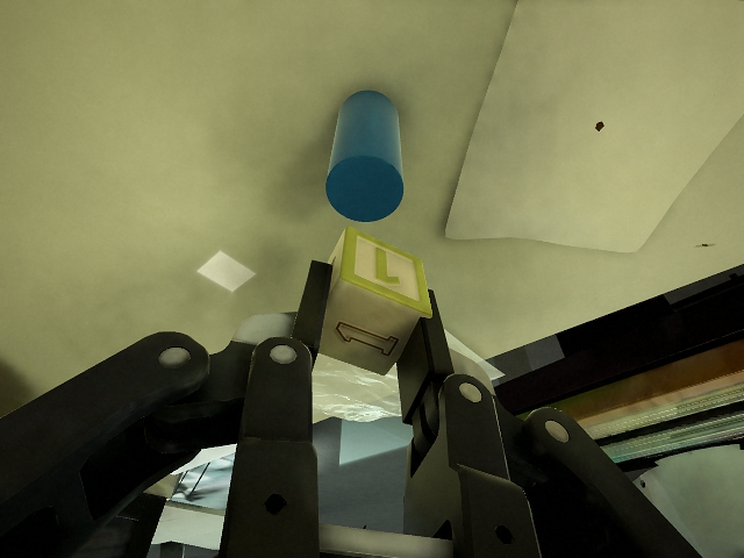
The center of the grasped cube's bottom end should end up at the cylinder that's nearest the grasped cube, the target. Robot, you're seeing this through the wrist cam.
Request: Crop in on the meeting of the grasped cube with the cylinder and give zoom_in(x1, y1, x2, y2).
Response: zoom_in(150, 80, 510, 440)
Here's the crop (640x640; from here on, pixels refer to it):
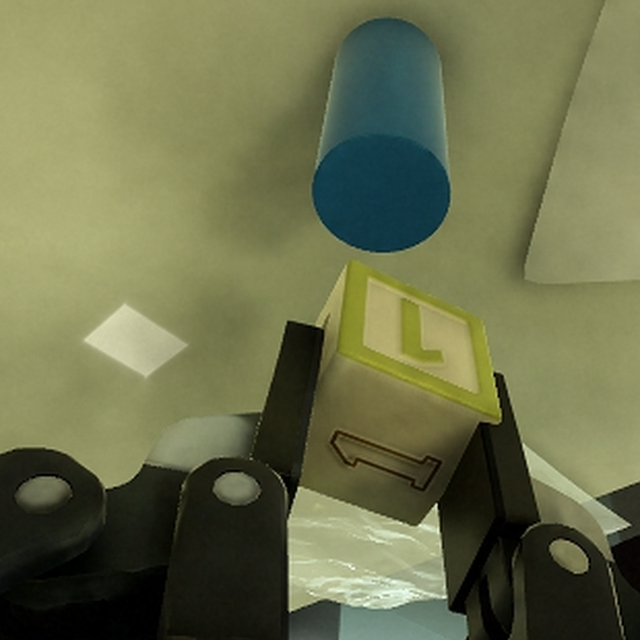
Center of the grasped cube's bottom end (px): (384, 345)
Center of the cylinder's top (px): (381, 198)
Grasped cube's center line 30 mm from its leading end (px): (380, 451)
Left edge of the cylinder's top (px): (311, 195)
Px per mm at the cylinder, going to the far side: 4.1
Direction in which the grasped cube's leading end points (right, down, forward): [0.01, -0.59, 0.80]
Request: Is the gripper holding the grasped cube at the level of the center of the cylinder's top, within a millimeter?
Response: No
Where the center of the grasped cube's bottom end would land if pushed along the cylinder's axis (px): (387, 269)
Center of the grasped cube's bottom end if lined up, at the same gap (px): (377, 274)
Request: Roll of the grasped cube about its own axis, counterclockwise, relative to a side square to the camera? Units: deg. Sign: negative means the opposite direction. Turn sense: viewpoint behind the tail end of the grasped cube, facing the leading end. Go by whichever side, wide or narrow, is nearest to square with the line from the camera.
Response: -24
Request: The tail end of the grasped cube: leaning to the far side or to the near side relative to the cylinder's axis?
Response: Near side
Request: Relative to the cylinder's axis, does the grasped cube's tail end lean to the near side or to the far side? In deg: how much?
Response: Near side, 10°
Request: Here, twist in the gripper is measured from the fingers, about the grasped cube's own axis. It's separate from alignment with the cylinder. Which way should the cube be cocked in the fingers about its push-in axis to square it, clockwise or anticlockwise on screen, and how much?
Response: anticlockwise, 10°
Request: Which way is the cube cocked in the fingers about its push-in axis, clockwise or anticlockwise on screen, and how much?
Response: clockwise, 10°
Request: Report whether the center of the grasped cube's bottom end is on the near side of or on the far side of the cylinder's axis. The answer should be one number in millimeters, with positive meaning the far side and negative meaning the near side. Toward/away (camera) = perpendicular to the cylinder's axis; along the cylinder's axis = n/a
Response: 18.5
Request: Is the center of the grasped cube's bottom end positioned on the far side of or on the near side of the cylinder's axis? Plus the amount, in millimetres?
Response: Far side, 18.5 mm
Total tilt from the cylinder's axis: 10°
